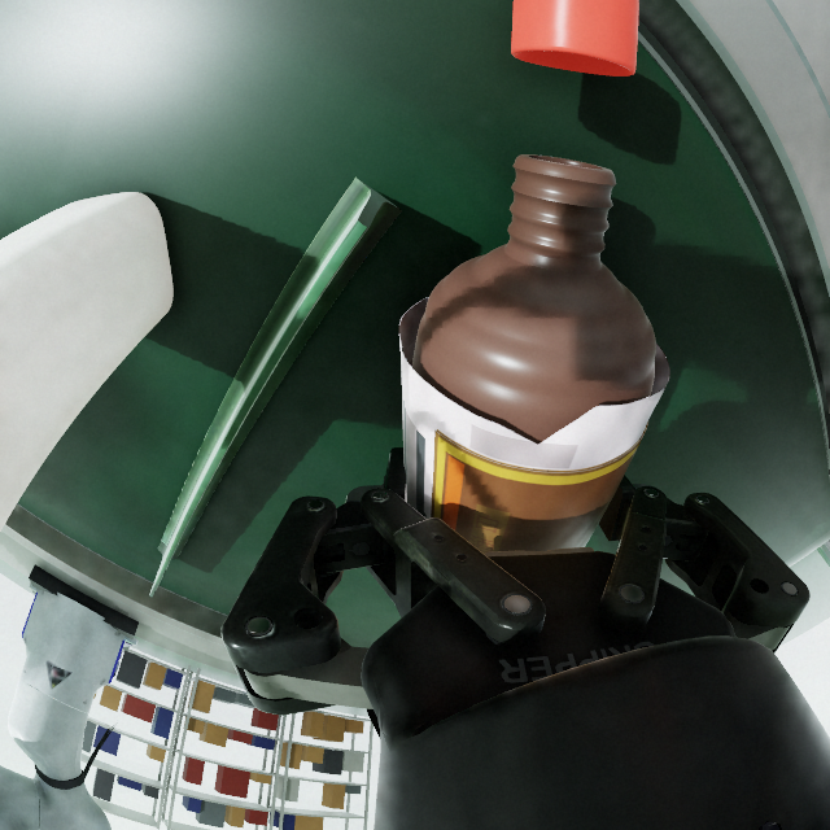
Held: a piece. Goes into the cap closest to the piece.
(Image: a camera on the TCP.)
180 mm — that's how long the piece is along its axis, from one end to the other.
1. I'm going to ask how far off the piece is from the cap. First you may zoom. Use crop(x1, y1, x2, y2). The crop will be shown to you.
crop(300, 0, 790, 490)
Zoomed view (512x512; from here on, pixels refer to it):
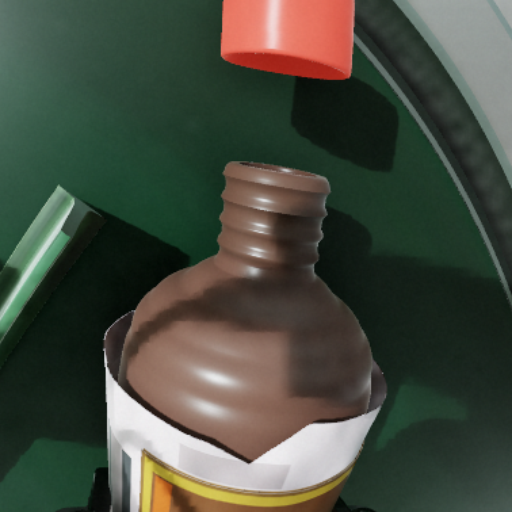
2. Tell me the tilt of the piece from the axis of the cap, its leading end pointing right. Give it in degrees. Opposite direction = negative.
0
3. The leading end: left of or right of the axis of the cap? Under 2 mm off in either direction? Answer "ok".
ok
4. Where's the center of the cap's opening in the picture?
[285, 65]
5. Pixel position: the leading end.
[278, 168]
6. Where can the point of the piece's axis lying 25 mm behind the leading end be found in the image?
[264, 270]
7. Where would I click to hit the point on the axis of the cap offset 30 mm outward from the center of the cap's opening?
[273, 192]
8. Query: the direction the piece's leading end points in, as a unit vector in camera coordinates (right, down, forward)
[0.00, -0.76, -0.65]
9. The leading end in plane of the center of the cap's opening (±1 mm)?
No
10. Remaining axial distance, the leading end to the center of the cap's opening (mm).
24.2 mm
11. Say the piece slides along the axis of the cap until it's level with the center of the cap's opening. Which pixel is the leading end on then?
[287, 66]
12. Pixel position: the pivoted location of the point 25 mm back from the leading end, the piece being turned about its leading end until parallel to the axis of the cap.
[264, 270]
